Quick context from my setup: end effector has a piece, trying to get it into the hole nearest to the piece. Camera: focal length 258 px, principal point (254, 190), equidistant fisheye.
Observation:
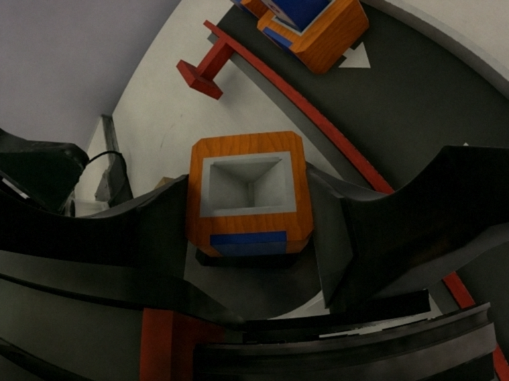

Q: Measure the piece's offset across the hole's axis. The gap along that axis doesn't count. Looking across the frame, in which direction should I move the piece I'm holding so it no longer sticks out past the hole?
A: To the left.
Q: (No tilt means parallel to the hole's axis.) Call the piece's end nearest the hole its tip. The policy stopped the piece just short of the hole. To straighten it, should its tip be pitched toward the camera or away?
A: Its tip should be pitched toward the camera.
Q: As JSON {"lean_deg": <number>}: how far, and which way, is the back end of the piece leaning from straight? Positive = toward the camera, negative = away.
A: {"lean_deg": 12}
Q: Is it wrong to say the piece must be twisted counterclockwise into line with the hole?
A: Yes
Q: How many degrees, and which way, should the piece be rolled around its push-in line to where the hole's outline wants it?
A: 5° clockwise.
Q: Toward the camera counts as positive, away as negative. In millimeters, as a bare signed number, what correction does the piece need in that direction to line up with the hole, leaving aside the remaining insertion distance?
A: 3.0
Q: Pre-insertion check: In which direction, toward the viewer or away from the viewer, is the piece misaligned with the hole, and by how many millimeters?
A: Away from the viewer, 3.0 mm
